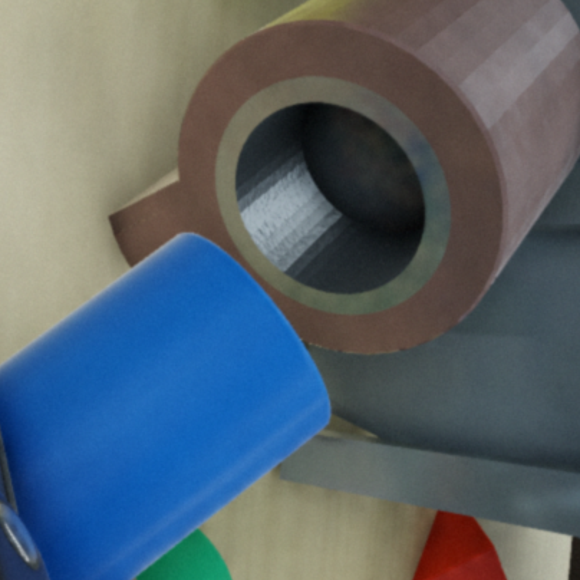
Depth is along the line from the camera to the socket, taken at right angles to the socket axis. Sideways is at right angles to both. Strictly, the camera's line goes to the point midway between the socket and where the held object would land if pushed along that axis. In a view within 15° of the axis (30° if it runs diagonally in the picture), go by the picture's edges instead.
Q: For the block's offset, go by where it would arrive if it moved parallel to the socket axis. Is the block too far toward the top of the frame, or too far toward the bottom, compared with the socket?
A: Too far toward the bottom
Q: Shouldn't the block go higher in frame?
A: Yes
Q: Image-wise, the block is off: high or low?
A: Low
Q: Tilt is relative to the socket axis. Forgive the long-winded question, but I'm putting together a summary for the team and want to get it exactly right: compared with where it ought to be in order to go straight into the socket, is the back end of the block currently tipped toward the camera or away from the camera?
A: Away
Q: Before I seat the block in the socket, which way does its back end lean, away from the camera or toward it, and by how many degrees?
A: Away from the camera, by 31.9 degrees.
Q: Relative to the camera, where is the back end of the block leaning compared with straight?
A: Away from the camera
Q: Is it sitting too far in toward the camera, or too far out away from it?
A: Too far in toward the camera
